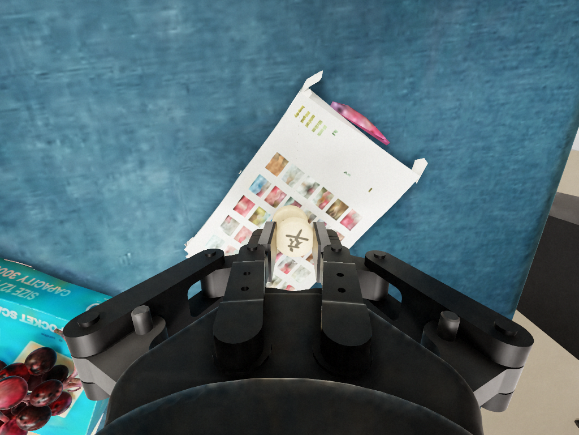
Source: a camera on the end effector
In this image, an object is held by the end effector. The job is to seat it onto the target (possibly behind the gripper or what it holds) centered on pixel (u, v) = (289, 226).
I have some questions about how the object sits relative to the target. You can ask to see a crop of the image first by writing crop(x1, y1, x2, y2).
crop(230, 190, 330, 290)
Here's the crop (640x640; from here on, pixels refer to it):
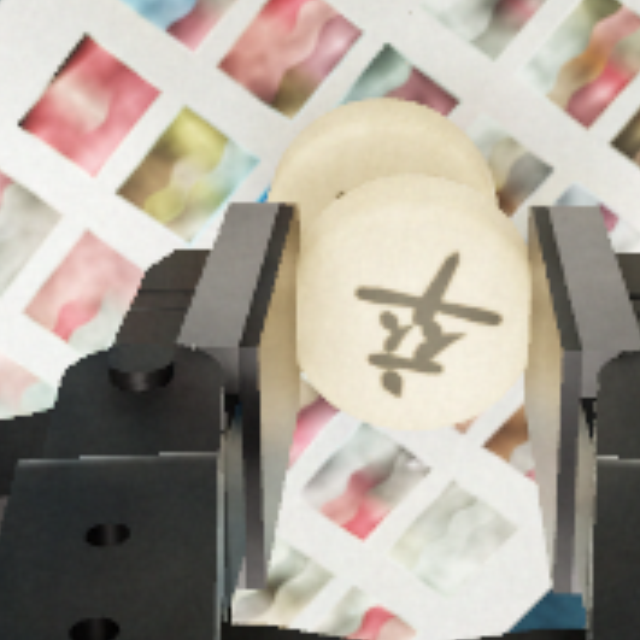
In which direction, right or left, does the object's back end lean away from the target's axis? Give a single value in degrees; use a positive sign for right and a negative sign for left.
0
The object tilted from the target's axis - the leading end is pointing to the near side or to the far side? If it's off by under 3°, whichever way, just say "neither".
neither
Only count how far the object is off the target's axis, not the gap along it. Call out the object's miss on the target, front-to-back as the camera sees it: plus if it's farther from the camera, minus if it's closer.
+4 mm
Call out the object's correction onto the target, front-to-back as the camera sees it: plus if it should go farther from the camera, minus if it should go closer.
-4 mm
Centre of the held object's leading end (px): [413, 283]
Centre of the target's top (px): [380, 233]
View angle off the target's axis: 21°
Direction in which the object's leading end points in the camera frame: [0.03, -0.34, 0.94]
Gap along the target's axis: 5 mm
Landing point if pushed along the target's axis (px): [413, 267]
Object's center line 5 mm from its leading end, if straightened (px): [412, 302]
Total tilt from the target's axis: 1°
